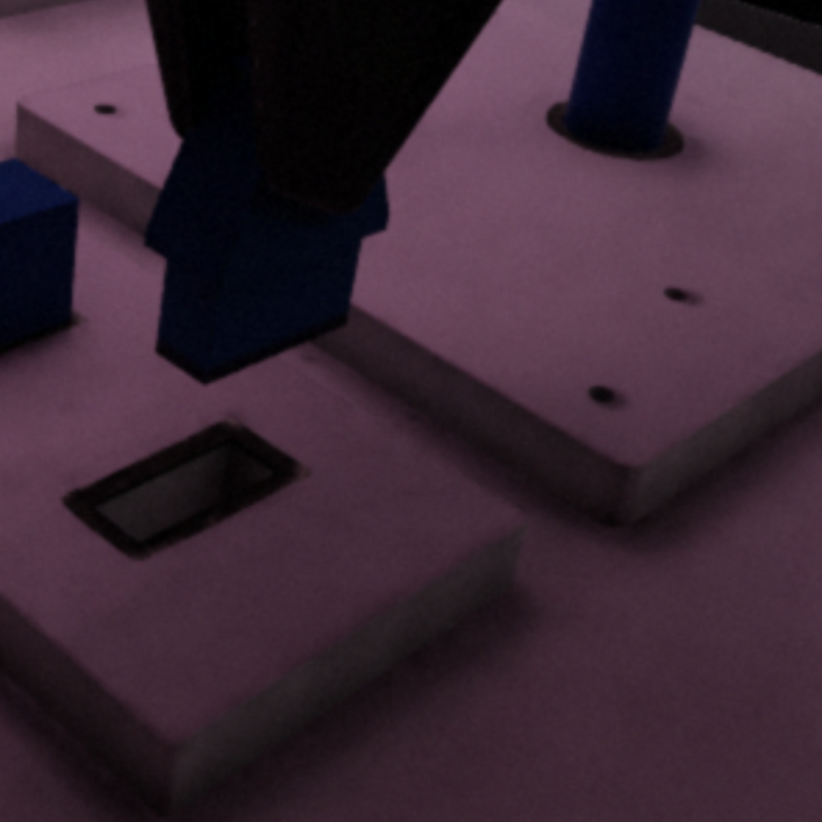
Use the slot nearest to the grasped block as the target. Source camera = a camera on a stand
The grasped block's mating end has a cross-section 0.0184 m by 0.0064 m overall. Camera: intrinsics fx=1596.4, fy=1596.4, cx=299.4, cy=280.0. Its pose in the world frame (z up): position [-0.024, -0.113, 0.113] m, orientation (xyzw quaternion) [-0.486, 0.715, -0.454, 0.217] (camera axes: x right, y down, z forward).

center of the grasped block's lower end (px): (253, 337)
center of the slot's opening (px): (187, 486)
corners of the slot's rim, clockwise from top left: (88, 503), (231, 435), (280, 470), (138, 543)
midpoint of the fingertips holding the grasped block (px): (263, 175)
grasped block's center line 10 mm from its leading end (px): (268, 240)
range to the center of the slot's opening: 16.2 cm
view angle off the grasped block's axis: 59.4°
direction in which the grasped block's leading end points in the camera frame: [-0.14, 0.87, 0.47]
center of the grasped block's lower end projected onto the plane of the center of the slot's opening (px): (227, 528)
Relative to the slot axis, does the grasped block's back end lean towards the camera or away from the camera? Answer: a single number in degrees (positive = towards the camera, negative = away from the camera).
-1.2
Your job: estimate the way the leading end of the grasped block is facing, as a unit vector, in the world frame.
[-0.01, 0.02, -1.00]
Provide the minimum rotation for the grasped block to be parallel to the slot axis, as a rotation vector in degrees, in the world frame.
[-1, -1, 0]
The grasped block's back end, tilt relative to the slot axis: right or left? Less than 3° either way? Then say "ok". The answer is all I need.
ok
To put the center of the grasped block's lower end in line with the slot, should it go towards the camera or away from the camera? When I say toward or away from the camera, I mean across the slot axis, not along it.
away
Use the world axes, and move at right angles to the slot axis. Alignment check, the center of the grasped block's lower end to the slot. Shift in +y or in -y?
+y
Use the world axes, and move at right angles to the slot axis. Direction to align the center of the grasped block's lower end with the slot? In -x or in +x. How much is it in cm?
0.73 cm +x
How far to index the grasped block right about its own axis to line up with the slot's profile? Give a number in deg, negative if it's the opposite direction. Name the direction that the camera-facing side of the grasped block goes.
-0.7
